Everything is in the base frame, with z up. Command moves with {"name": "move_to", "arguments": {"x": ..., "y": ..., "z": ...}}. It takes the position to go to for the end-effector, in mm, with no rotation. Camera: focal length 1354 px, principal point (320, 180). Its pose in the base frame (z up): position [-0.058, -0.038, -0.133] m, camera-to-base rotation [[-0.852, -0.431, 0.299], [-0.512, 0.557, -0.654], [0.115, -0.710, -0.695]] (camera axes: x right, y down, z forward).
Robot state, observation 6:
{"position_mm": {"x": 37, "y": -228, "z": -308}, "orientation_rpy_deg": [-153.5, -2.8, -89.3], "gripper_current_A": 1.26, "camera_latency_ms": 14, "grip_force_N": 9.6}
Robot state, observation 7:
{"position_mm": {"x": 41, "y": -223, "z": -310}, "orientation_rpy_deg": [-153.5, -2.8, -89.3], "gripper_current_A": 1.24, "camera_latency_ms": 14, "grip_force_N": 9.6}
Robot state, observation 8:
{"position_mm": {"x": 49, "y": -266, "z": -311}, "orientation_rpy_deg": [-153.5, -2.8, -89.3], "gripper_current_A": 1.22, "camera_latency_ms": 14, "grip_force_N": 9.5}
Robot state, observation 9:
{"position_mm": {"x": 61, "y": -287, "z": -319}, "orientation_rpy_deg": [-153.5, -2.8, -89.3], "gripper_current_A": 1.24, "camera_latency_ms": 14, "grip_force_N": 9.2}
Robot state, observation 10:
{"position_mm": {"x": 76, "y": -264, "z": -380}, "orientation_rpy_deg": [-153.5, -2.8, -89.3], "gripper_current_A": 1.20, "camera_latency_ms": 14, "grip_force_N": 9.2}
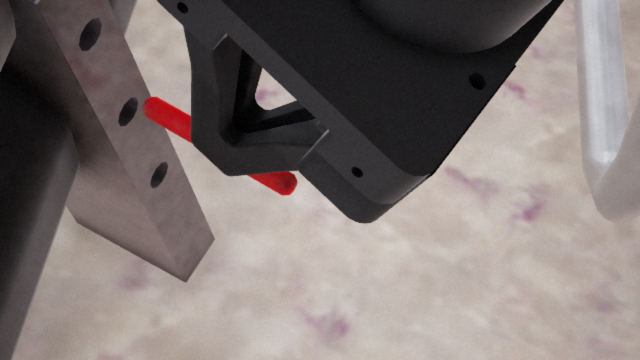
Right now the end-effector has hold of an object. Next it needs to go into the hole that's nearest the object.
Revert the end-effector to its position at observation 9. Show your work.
Now at {"x": 76, "y": -264, "z": -380}
Move by {"x": -15, "y": -23, "z": 61}
x: 76 - 15 = 61
y: -264 - 23 = -287
z: -380 + 61 = -319
So: {"name": "move_to", "arguments": {"x": 61, "y": -287, "z": -319}}

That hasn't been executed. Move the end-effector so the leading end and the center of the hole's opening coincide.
{"name": "move_to", "arguments": {"x": 84, "y": -267, "z": -389}}
